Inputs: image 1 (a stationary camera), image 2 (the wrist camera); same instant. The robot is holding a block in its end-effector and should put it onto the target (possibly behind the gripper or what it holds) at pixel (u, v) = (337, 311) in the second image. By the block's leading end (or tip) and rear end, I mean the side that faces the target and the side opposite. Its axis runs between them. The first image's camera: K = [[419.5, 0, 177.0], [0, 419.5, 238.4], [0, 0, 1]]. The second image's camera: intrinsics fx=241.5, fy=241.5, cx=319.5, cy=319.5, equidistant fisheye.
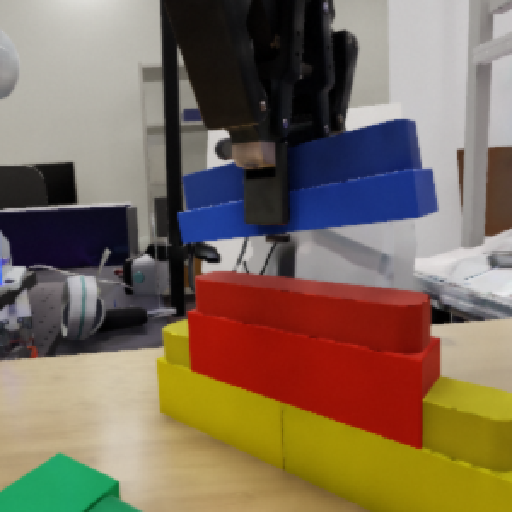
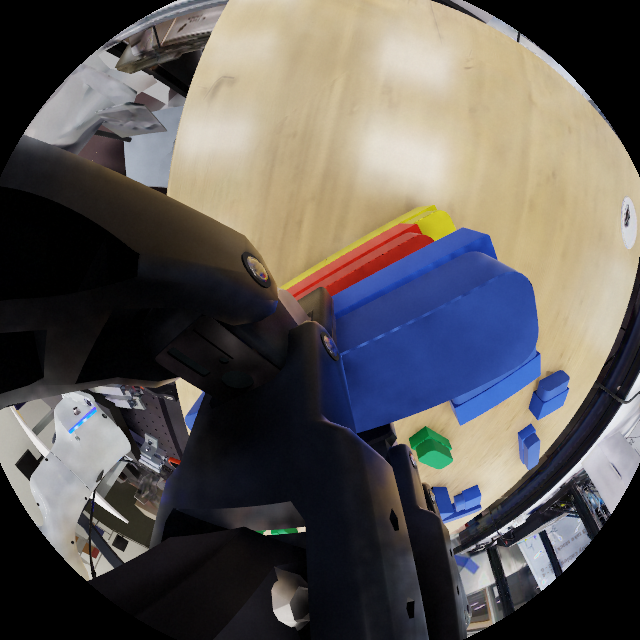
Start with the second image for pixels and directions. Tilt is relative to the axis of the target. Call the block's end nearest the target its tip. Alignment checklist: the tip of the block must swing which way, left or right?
left
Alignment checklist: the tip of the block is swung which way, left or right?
right
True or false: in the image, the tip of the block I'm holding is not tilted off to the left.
True
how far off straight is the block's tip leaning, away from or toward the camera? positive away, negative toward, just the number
-4°
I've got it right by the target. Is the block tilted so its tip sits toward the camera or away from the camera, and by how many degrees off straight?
Tip toward the camera, 4°
